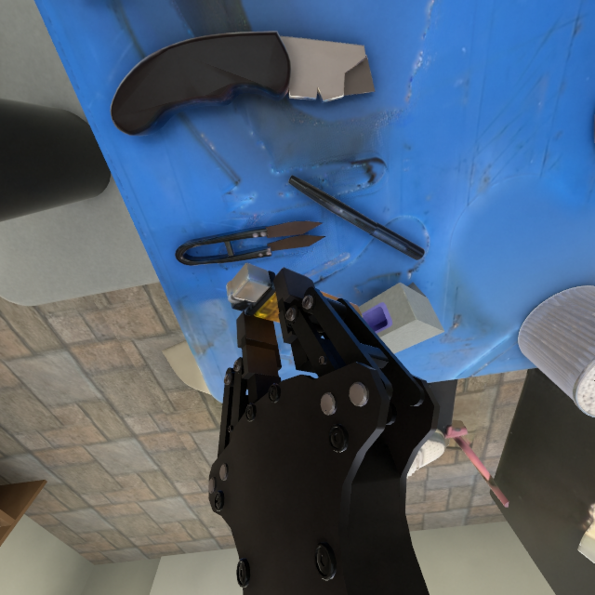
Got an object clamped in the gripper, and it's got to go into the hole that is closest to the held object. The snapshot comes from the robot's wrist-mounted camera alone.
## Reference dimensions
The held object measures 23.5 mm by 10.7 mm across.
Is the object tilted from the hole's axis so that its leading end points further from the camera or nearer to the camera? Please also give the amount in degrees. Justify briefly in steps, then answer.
Leading end at (347, 321)
50 mm back along its center line: (287, 302)
If it were straight, that would be at (289, 303)
The difference has a component of 1.6 px further from the camera
At about 1.22 px/mm, that's 1.6 / 1.22 = 1.3 mm
Its tail end leans asin(1.3 / 50) = 1° that way, so its leading end points nearer to the camera
So: 1° nearer
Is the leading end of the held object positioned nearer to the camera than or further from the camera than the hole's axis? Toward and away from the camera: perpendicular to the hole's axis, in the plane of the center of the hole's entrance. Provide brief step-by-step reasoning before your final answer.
Leading end at (347, 321), hole at (368, 323)
Gap along the axis ≈ 35.3 mm
Pushed straight in, it lands at (377, 330)
Its miss has a component of 11.0 px nearer to the camera
Scale that way ≈ 1.2 px/mm
Offset = 11.0 / 1.2 = 9.2 mm
So: nearer
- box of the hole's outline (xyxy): [350, 305, 388, 341]
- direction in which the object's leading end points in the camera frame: [0.74, 0.25, 0.63]
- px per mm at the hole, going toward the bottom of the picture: 1.4
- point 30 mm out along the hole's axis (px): (343, 315)
